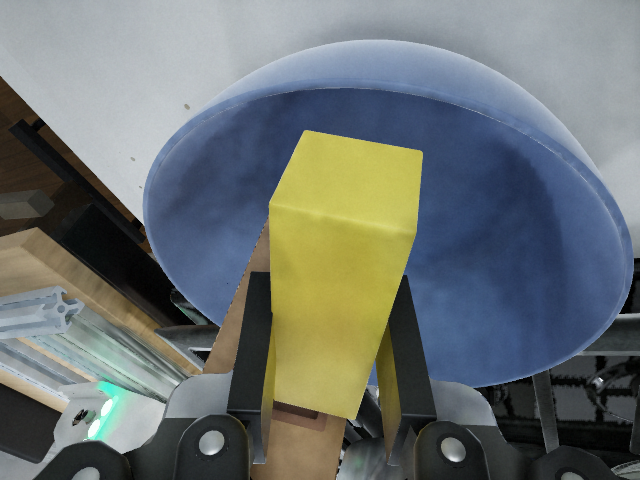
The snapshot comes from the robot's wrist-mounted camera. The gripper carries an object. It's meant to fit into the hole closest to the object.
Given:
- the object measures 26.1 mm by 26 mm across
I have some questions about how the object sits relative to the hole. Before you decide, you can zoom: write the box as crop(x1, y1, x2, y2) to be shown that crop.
crop(170, 60, 540, 430)
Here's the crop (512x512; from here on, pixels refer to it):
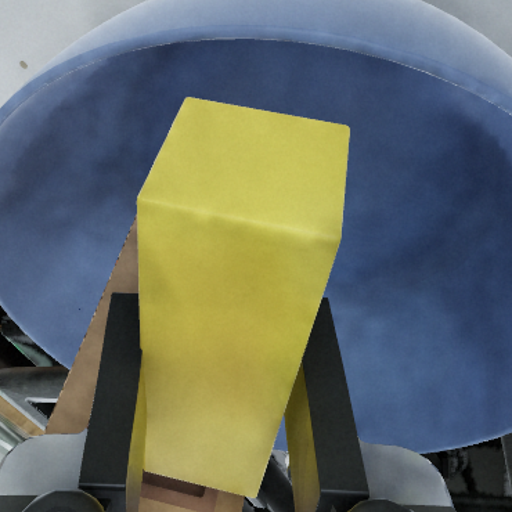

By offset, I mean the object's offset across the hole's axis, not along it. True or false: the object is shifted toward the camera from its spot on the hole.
True

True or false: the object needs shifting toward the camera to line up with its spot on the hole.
False

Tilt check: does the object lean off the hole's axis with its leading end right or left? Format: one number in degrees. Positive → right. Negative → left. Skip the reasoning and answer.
0

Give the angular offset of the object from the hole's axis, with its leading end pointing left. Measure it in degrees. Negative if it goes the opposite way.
0

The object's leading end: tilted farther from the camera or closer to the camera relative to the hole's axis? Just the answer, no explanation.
Closer

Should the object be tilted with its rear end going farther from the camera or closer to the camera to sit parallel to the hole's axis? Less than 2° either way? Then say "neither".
Closer

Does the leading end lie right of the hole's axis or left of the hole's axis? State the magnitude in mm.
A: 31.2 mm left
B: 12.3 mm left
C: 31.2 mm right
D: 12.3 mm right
D

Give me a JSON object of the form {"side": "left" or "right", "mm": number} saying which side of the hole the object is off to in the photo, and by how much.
{"side": "right", "mm": 12.3}

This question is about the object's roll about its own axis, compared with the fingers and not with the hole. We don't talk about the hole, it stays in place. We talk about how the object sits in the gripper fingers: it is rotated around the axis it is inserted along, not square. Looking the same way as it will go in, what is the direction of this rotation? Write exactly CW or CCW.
CW

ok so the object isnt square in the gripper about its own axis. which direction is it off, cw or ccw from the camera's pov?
cw

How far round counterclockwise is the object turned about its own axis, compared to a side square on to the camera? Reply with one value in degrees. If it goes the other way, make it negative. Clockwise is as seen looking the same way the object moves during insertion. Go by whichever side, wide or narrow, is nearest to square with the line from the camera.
-4
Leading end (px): (211, 432)
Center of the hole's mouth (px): (160, 425)
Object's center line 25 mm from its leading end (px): (219, 375)
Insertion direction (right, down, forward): [-0.06, 0.64, 0.77]
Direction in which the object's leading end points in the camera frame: [-0.07, 0.70, 0.71]
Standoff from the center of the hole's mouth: 1.5 mm
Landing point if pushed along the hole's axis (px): (210, 434)
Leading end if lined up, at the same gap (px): (160, 422)
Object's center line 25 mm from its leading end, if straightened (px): (218, 384)
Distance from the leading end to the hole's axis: 12.4 mm
